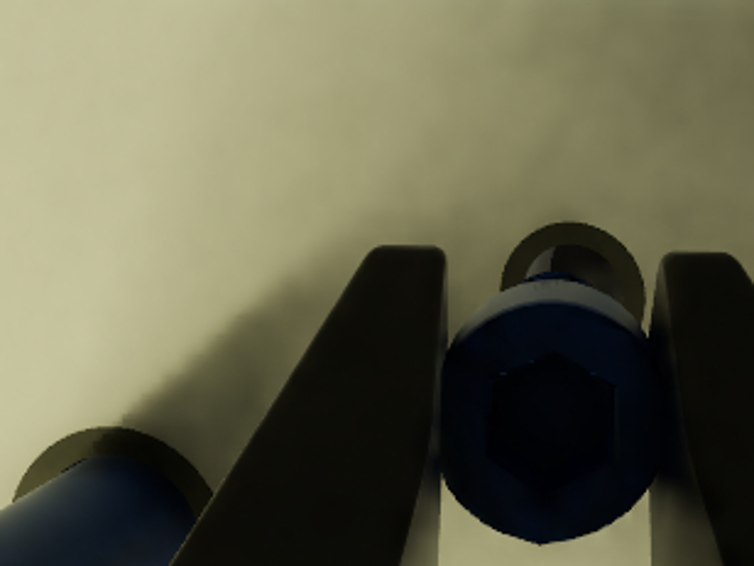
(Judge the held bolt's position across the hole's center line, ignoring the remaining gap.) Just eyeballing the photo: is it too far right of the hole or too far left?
It's too far right.
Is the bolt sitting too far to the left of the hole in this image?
No
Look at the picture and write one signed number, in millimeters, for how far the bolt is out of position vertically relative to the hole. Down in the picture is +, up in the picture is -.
-1 mm
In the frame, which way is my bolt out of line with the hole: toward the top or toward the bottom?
top
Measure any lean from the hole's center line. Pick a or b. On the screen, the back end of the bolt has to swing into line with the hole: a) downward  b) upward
a
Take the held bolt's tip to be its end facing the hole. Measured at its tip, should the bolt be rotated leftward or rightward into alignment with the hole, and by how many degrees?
Rightward, 14°
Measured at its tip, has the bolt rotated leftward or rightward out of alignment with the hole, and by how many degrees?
Leftward, 14°
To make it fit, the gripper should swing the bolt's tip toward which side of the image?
Right
